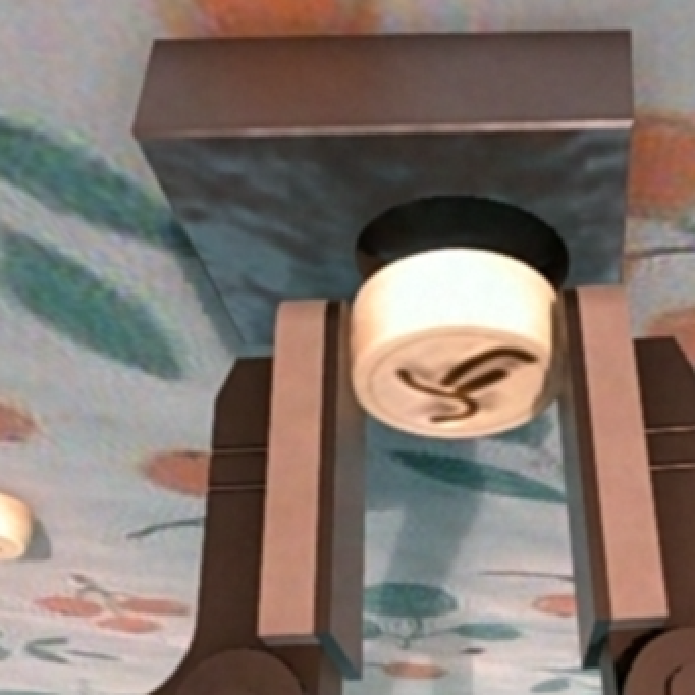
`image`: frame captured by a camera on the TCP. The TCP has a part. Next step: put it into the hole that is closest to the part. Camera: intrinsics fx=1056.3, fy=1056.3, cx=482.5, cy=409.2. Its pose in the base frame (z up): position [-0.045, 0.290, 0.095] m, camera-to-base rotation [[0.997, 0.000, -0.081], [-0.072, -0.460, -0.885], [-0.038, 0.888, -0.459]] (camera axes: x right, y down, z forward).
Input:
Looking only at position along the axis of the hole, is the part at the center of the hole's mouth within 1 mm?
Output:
no
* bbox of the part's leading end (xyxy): [350, 245, 559, 372]
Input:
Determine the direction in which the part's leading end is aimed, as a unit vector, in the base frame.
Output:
[-0.08, -0.07, -0.99]
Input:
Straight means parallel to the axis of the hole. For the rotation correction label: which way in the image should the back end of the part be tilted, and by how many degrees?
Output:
Left, 4.1°
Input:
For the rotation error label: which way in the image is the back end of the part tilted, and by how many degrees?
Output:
Right, 4.1°
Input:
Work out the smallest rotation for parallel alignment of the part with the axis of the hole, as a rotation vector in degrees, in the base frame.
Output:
[4, -5, 0]
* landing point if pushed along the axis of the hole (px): (461, 229)
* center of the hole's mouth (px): (461, 263)
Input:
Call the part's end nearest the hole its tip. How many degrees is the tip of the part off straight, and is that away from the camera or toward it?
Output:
4.7°, away from the camera
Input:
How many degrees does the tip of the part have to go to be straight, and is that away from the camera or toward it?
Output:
4.7°, toward the camera
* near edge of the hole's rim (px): (466, 195)
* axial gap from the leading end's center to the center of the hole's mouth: 12.4 mm
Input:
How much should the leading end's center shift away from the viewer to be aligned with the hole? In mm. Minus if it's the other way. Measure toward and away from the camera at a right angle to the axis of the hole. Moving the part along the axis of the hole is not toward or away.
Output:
7.3
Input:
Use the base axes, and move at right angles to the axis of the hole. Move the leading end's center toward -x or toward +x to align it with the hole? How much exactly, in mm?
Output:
-x, 0.5 mm
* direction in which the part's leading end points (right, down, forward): [-0.04, -0.85, 0.53]
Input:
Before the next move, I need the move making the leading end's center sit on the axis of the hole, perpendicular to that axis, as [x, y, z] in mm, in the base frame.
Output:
[-0.5, -7.3, 0.0]
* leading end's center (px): (456, 314)
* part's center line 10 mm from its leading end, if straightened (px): (451, 388)
